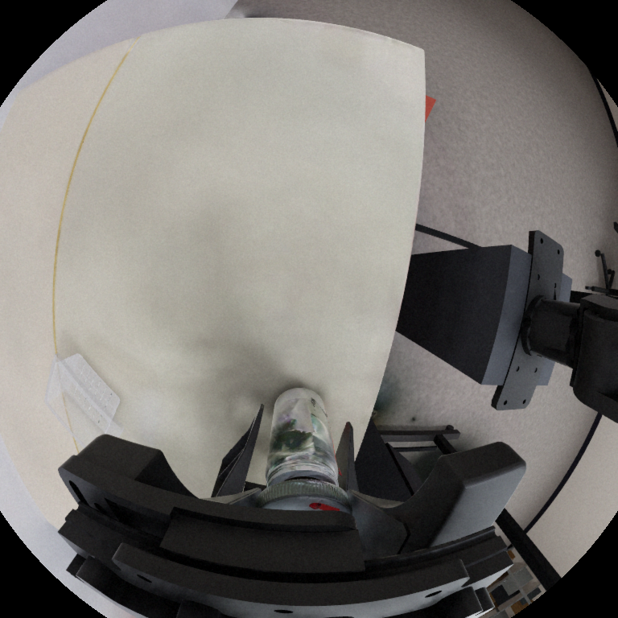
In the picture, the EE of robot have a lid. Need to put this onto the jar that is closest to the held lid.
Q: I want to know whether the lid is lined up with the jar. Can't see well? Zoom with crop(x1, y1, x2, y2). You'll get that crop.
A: crop(200, 420, 360, 580)
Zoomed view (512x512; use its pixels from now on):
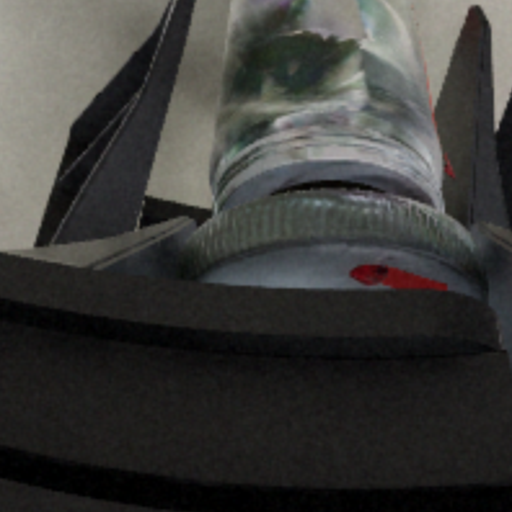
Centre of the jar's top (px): [328, 233]
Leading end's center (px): [329, 277]
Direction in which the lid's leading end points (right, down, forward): [-0.05, -0.18, 0.98]
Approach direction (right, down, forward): [-0.05, -0.14, 0.99]
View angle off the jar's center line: 50°
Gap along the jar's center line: 19.2 mm
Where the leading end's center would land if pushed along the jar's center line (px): [326, 203]
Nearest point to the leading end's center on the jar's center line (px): [332, 306]
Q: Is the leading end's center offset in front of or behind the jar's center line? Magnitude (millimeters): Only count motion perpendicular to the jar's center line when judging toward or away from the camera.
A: In front, 9.5 mm
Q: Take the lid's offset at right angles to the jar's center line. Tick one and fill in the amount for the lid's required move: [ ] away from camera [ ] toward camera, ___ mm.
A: Away from camera, 9.5 mm
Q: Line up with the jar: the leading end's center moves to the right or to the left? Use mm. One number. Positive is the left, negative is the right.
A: -0.2
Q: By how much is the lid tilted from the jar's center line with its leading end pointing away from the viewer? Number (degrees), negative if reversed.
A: -2
